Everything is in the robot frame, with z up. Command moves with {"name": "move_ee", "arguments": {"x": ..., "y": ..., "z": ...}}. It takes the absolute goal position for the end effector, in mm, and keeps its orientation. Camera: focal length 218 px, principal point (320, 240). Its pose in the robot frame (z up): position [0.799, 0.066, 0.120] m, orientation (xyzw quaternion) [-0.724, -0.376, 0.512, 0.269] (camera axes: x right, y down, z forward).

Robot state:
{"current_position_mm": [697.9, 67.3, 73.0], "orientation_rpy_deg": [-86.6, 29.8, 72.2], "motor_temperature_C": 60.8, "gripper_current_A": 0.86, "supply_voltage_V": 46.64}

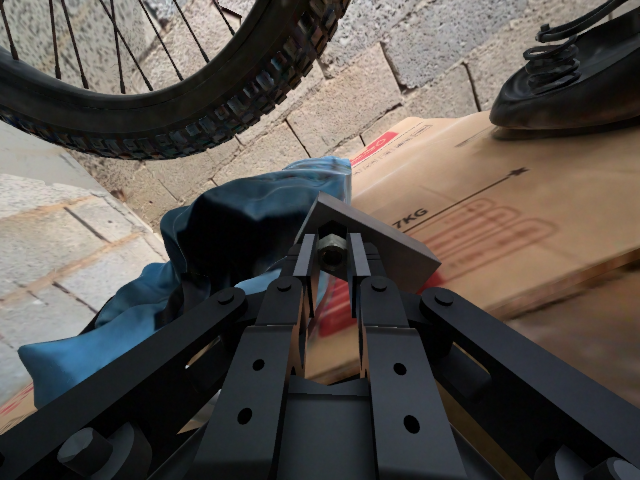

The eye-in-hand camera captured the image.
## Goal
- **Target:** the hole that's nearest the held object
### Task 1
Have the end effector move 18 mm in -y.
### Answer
{"name": "move_ee", "arguments": {"x": 697.9, "y": 49.3, "z": 73.0}}

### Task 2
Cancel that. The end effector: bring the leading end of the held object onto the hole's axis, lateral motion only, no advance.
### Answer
{"name": "move_ee", "arguments": {"x": 698.2, "y": 68.5, "z": 74.5}}
